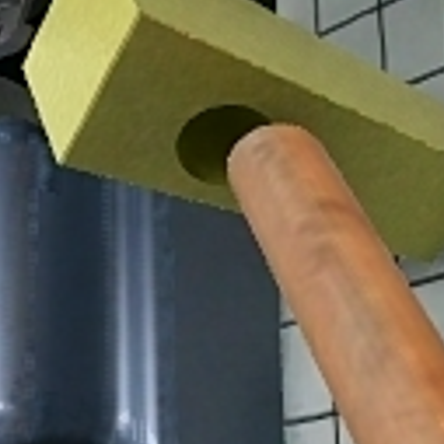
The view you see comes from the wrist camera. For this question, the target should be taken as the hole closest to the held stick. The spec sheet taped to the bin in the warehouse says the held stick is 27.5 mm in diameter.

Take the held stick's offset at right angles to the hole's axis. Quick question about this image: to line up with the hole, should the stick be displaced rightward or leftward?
It should be displaced leftward.

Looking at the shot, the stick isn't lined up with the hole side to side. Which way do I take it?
Left

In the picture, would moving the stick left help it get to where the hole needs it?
Yes

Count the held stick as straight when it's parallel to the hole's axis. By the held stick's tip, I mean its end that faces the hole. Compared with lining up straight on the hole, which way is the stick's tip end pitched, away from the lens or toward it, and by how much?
Away from the lens, 9.3°

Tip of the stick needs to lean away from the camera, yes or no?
No

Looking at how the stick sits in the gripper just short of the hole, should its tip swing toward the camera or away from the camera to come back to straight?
Its tip should swing 9.3° toward the camera.

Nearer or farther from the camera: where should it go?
farther

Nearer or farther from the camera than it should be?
nearer

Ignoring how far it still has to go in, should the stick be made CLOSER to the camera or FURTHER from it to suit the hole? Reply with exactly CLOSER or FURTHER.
FURTHER
